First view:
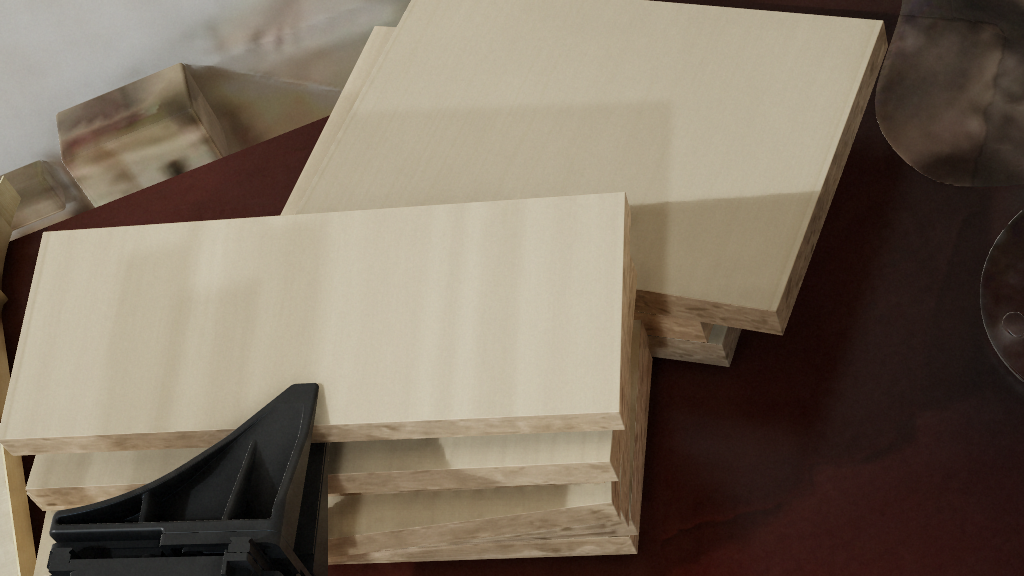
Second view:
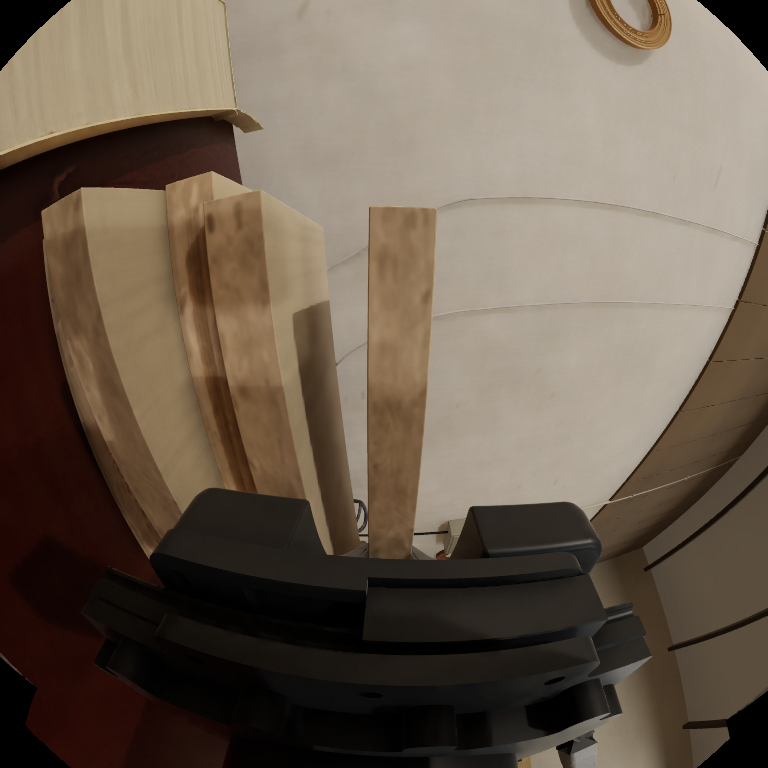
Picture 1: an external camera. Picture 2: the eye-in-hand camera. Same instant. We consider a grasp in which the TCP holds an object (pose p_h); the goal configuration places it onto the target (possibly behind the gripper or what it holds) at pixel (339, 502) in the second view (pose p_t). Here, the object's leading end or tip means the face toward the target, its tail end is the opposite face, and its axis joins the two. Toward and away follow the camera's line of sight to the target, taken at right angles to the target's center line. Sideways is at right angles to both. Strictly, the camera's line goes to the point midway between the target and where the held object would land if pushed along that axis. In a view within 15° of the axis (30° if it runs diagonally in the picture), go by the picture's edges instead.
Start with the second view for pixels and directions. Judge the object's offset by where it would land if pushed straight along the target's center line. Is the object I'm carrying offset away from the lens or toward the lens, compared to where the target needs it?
It's offset away from the lens.

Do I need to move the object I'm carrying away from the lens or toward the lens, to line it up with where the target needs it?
I need to move it toward the lens.

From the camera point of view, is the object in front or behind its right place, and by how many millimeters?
Behind, 8.7 mm

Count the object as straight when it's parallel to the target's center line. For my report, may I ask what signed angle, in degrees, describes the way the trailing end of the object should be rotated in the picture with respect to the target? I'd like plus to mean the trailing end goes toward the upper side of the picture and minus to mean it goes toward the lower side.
+7°

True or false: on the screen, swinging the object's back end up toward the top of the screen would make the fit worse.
False

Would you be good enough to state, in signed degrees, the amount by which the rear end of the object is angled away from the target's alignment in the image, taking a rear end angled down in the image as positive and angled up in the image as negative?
+7°
